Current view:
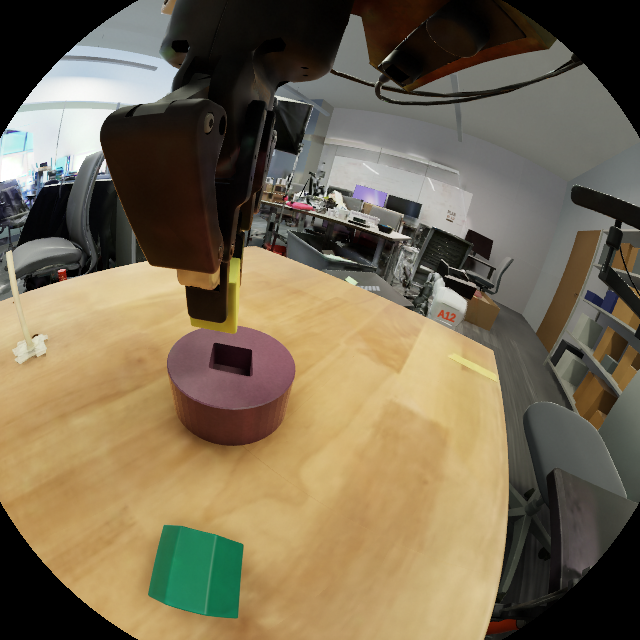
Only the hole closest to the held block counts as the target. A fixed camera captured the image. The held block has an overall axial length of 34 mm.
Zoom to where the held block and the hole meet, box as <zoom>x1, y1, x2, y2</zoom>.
<zoom>130, 260, 280, 410</zoom>
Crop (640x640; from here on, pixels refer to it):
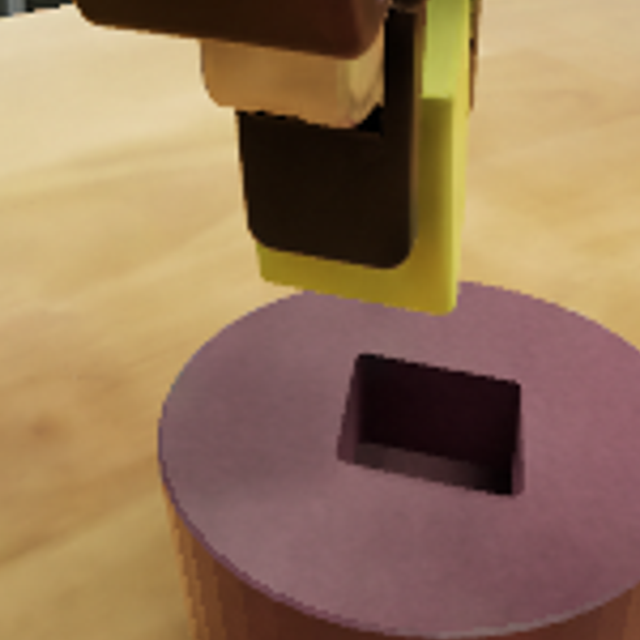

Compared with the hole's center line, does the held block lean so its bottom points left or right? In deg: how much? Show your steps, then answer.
Bottom at [367, 236]
10 mm back along its center line: [364, 180]
If it were straight, that would be at [370, 174]
The difference has a component of 5.0 px left
At about 6.98 px/mm, that's 5.0 / 6.98 = 0.7 mm
Its rear end leans asin(0.7 / 10) = 4° that way, so its bottom points right
=> 4 degrees right

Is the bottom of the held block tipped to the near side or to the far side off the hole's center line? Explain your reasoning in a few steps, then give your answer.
If it were straight, the held block would be seen about 61° from end-on
It's seen about 51° from end-on
Its rear end leans 61 - 51 = 10° to the near side, so its bottom points to the far side
=> far side
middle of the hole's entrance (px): [433, 420]
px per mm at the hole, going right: 6.0
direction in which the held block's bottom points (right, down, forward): [-0.21, 0.77, 0.61]
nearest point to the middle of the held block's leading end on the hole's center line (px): [445, 235]
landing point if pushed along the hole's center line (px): [363, 425]
